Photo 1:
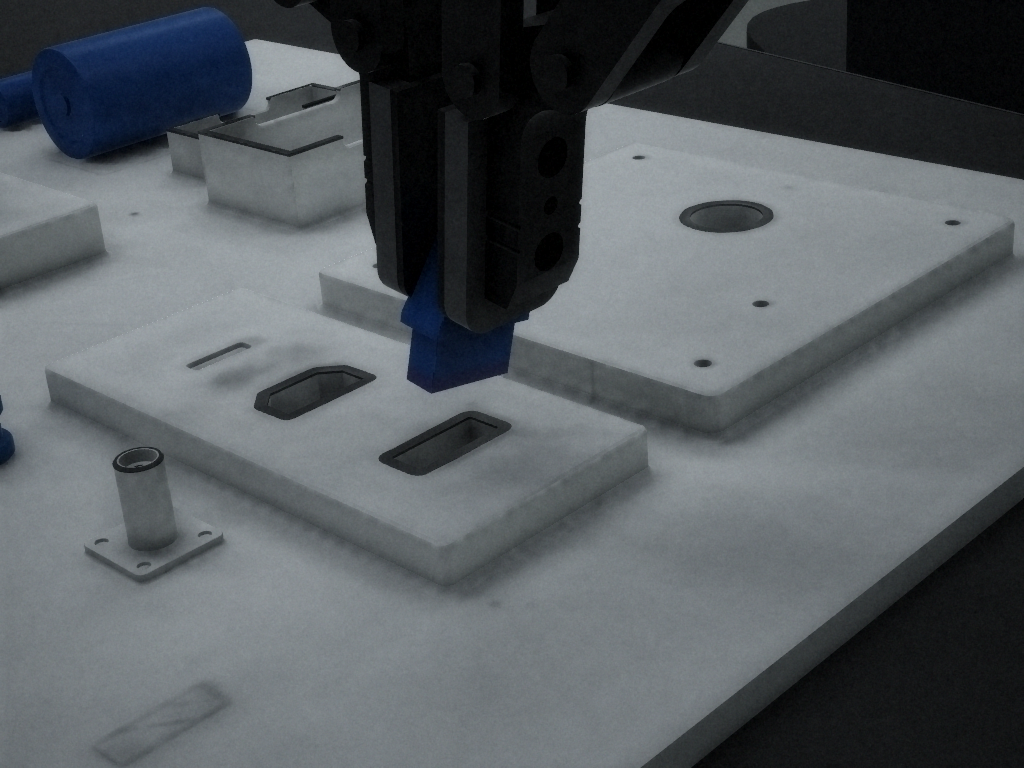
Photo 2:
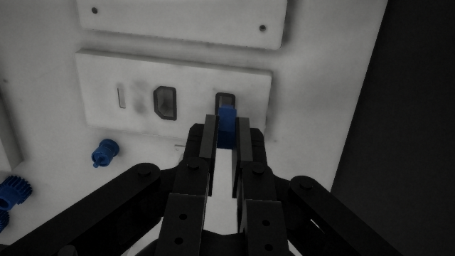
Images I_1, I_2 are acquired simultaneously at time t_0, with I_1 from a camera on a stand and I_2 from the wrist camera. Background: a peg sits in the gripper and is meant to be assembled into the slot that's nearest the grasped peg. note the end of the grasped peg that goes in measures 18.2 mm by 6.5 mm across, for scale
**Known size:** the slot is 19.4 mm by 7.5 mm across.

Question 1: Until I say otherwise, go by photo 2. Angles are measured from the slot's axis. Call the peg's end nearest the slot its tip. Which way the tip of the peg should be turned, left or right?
It should be turned to the right.

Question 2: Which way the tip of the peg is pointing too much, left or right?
It points too much to the left.

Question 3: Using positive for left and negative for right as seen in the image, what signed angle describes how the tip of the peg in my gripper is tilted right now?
6°

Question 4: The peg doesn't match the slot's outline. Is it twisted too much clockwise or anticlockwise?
clockwise

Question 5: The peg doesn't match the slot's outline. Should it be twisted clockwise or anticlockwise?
anticlockwise

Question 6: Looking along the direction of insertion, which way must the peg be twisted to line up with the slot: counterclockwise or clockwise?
counterclockwise

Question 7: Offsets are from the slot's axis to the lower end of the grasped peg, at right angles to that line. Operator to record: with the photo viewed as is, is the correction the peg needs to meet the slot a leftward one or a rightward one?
Leftward

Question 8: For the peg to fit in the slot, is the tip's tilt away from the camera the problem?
Yes

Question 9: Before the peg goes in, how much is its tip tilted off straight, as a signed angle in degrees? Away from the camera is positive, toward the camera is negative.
+11°

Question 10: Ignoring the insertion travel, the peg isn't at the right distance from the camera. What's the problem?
It's too close to the camera.

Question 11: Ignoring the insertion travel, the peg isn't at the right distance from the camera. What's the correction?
Move it farther from the camera.
